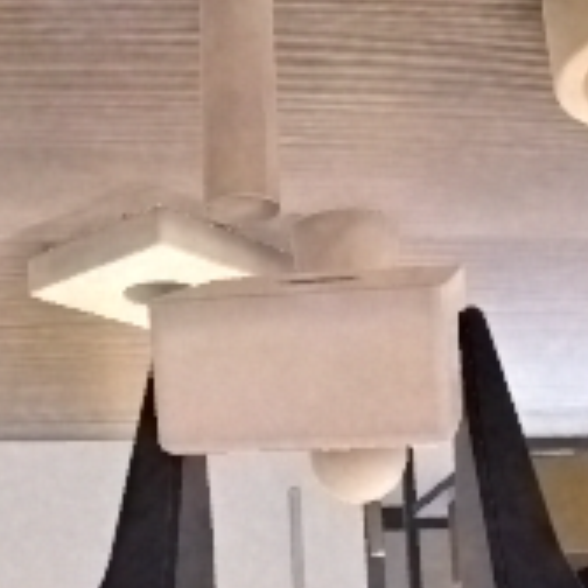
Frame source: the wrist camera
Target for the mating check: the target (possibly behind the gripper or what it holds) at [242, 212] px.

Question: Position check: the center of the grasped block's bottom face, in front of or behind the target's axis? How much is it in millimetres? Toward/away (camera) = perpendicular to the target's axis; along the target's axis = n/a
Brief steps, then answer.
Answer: Leading end at (316, 280), target at (242, 212)
Gap along the axis ≈ 9.3 mm
Pushed straight on, it lands at (311, 200)
Its miss has a component of 8.8 px toward the viewer
Scale that way ≈ 3.53 px/mm
Offset = 8.8 / 3.53 = 2.5 mm
Answer: 2.5 mm in front
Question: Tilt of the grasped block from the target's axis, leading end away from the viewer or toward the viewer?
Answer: toward
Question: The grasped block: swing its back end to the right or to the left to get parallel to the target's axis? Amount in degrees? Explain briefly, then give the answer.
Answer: Leading end at (316, 280)
10 mm back along its center line: (322, 372)
If it were straight, that would be at (321, 370)
The difference has a component of 2.8 px to the right
At about 9.41 px/mm, that's 2.8 / 9.41 = 0.3 mm
Its back end leans asin(0.3 / 10) = 2° that way, so its leading end points to the left
Answer: 2° left
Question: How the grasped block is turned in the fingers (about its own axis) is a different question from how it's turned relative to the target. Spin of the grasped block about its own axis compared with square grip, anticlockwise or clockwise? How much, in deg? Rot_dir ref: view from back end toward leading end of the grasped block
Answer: 9° anticlockwise
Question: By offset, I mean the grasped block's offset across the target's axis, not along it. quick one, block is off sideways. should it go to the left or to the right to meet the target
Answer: to the left
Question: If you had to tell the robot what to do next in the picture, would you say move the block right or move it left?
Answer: I'd say move it left.
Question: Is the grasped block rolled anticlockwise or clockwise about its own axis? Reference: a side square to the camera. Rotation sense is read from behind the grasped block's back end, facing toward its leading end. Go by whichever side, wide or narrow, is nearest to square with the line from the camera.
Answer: anticlockwise
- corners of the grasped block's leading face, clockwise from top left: (142, 301), (213, 278), (463, 263), (447, 283)
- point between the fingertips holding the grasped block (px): (332, 340)
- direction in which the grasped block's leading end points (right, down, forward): [-0.07, -0.99, -0.13]
